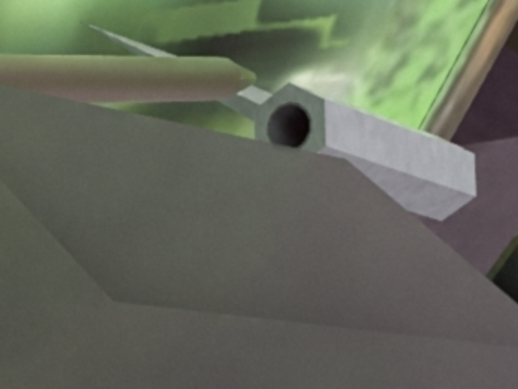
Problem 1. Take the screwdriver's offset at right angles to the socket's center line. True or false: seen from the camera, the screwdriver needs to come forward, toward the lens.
True
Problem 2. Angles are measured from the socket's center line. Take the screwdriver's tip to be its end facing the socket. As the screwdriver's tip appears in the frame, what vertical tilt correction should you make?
Tip tilted down
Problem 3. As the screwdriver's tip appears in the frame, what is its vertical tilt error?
Tip tilted up
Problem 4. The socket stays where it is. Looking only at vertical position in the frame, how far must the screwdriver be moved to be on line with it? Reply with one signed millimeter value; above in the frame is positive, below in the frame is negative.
-5 mm
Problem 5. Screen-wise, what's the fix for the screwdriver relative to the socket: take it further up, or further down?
Take it further down on the screen.
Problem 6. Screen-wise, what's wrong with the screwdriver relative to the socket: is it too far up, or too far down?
It's too far up on the screen.
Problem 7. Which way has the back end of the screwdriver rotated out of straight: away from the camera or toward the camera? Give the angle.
Toward the camera, 12°
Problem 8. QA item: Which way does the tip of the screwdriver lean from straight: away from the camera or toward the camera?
The tip leans 12° away from the camera.
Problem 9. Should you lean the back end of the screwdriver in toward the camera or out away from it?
away
